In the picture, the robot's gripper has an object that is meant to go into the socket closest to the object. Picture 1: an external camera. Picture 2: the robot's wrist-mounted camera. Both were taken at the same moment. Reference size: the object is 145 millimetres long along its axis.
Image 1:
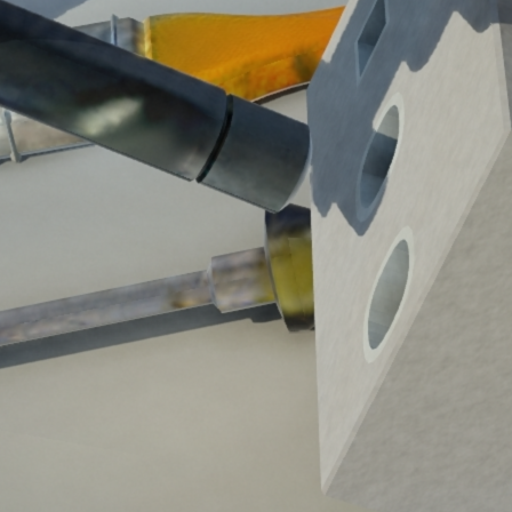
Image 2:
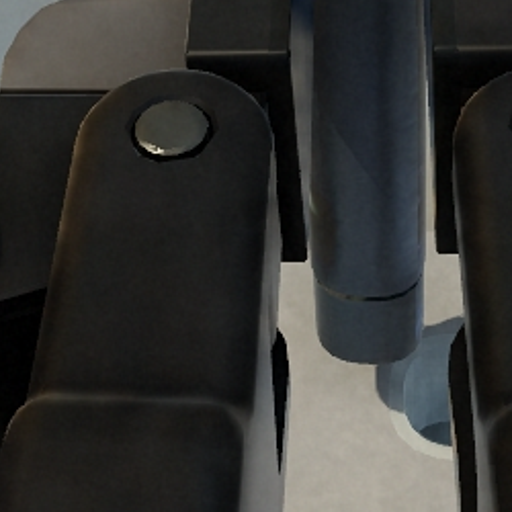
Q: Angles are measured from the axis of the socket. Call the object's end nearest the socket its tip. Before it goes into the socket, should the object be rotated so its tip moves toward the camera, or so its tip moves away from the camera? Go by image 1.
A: It should be rotated so its tip moves toward the camera.
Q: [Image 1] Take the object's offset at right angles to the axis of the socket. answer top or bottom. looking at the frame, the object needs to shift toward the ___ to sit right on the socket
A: top
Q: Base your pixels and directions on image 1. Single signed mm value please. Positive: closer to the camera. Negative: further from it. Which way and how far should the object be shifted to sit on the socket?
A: -8.3
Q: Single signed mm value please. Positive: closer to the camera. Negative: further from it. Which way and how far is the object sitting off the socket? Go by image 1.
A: 8.3
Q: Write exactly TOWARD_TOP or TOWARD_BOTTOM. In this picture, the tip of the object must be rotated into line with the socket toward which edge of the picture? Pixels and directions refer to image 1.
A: TOWARD_TOP
